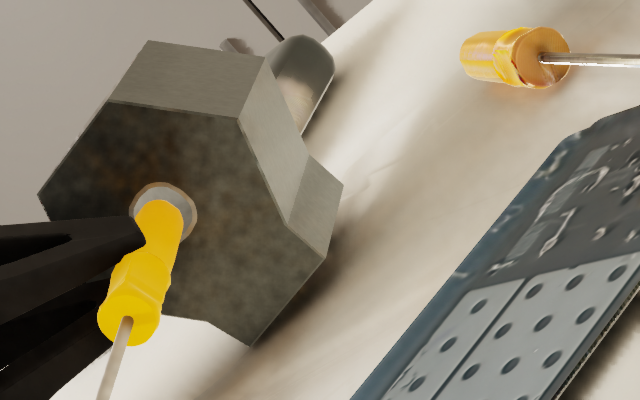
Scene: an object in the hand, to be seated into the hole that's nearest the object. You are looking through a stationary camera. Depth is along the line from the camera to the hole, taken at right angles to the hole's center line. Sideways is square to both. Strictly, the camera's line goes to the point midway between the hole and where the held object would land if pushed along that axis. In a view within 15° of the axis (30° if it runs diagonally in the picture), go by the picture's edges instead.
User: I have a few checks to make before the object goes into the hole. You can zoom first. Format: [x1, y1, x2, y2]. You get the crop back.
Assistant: [80, 160, 240, 320]
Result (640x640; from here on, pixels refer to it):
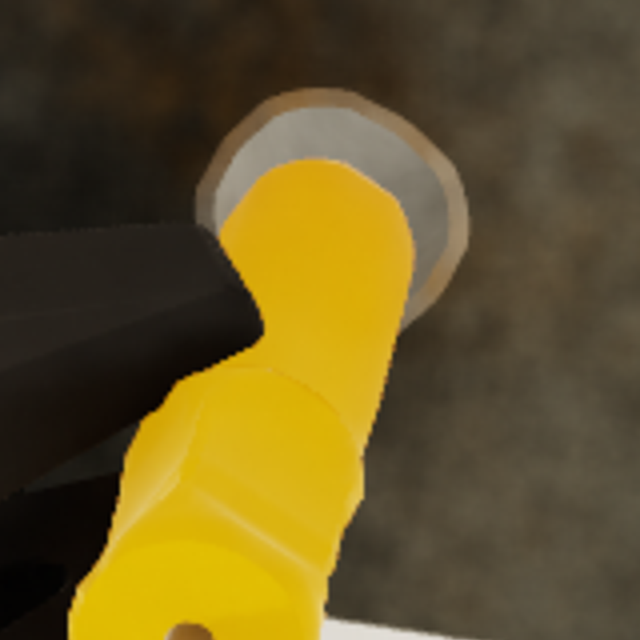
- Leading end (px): (323, 232)
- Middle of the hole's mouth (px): (331, 218)
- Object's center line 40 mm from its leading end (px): (224, 545)
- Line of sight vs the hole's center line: 24°
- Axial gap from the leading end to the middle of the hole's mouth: 1.8 mm
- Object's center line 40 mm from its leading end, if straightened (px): (186, 511)
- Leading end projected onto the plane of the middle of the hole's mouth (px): (329, 220)
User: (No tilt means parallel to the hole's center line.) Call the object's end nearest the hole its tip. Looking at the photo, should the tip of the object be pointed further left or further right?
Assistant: It should be pointed further right.
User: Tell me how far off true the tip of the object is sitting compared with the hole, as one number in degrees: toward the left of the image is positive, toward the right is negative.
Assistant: 4°
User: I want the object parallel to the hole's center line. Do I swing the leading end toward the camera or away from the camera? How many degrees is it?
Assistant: Away, 1°
